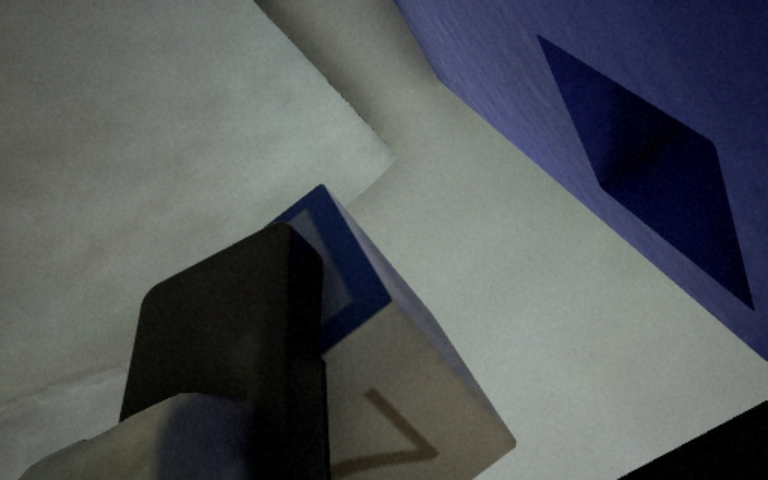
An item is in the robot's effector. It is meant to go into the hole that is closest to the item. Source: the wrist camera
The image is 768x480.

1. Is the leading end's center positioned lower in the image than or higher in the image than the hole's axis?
Higher
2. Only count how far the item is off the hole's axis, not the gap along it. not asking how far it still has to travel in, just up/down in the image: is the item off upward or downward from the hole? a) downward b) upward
b
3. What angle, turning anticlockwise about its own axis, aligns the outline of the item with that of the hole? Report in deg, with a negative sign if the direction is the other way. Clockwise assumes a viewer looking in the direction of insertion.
-9
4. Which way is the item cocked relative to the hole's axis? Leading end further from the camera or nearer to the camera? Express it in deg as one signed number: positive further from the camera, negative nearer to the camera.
-1
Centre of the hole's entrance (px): [643, 170]
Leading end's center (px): [416, 307]
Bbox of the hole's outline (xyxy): [534, 32, 755, 312]
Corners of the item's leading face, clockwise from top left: [321, 179], [432, 313], [521, 447], [392, 298]
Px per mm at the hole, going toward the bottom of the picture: 8.0
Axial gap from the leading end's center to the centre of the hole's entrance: 33.1 mm
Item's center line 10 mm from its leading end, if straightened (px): [354, 354]
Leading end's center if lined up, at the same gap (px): [433, 329]
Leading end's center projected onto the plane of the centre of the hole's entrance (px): [625, 149]
